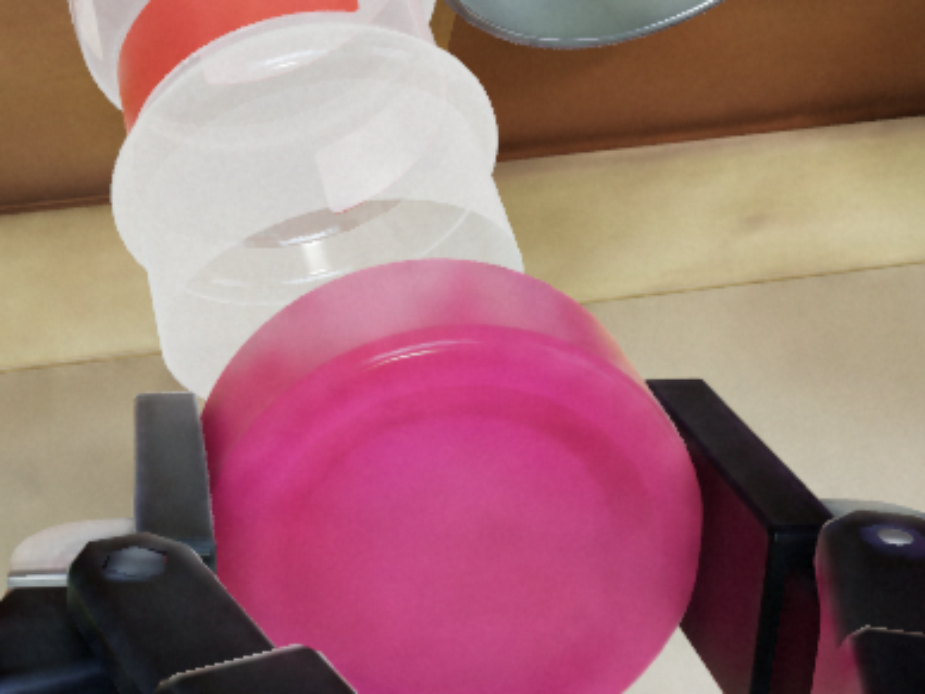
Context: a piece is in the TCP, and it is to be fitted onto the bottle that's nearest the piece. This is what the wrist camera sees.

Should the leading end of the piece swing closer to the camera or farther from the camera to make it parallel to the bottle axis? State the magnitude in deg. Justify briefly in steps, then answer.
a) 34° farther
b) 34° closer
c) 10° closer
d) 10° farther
If it were straight, the piece would be seen about 64° from end-on
It's seen about 30° from end-on
Its back end leans 64 - 30 = 34° closer to the camera, so its leading end points farther from the camera
=> b

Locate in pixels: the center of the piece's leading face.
(420, 473)

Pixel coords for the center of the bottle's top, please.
(310, 201)

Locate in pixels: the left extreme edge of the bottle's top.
(131, 253)

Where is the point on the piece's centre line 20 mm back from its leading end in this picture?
(454, 567)

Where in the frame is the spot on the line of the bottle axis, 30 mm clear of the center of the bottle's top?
(363, 396)

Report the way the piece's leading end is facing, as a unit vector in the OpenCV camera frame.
[-0.01, -0.37, 0.93]

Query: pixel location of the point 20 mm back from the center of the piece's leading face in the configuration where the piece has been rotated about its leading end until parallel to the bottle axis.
(467, 637)
